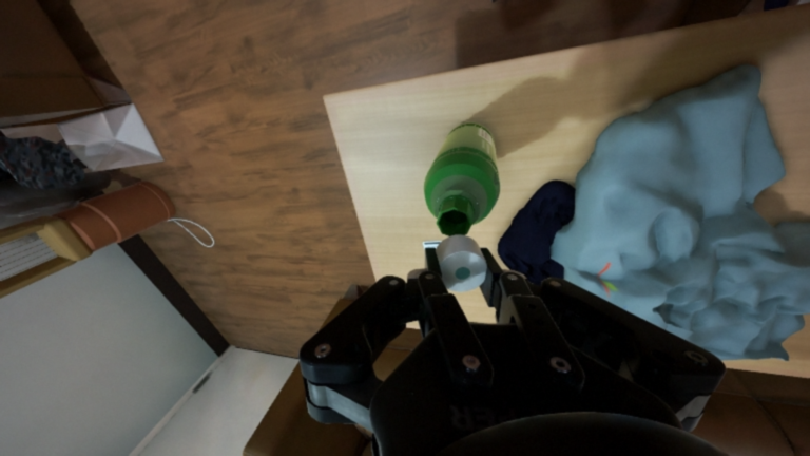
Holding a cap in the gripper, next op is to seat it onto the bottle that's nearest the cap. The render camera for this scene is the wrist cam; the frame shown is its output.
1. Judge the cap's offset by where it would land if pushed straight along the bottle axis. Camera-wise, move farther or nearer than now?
Nearer

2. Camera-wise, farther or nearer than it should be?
Farther

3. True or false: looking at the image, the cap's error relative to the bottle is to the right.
True

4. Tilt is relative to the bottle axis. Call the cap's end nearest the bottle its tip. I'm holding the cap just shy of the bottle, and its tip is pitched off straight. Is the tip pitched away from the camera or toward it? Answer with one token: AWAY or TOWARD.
AWAY

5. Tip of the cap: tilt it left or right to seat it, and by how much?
Right by 13.3°
